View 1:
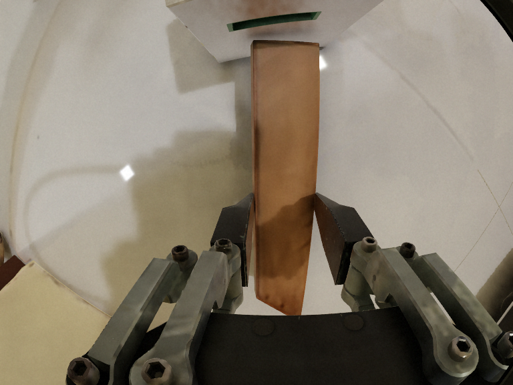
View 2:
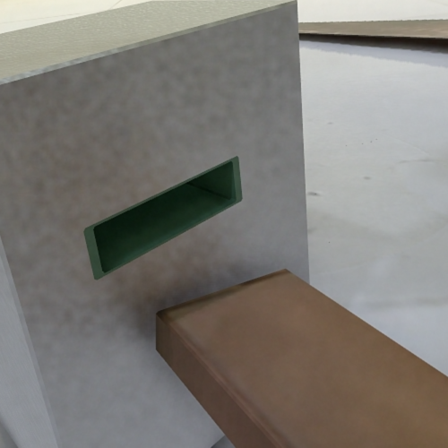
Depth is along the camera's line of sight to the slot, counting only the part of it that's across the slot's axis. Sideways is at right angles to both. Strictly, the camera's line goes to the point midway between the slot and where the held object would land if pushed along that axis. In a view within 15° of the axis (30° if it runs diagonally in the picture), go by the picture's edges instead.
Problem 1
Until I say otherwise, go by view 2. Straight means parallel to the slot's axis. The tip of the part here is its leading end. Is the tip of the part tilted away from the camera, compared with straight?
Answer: Yes
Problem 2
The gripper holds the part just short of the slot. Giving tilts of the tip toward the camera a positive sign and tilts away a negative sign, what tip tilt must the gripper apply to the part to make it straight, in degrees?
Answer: +7°
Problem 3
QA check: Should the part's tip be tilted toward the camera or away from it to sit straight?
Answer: The tip should be tilted 7° toward the camera.
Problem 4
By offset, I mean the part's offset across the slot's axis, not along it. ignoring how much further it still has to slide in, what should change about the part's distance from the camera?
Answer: make it closer
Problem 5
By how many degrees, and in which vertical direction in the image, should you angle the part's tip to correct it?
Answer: 7° down
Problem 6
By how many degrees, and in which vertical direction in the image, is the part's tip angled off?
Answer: 7° up
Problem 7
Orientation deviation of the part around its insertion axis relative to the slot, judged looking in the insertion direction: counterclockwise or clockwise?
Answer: clockwise
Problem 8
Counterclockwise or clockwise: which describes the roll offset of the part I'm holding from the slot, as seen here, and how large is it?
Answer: Clockwise, 9°.
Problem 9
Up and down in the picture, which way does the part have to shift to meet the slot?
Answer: Up
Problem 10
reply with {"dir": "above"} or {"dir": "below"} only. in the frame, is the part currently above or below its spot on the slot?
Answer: {"dir": "below"}
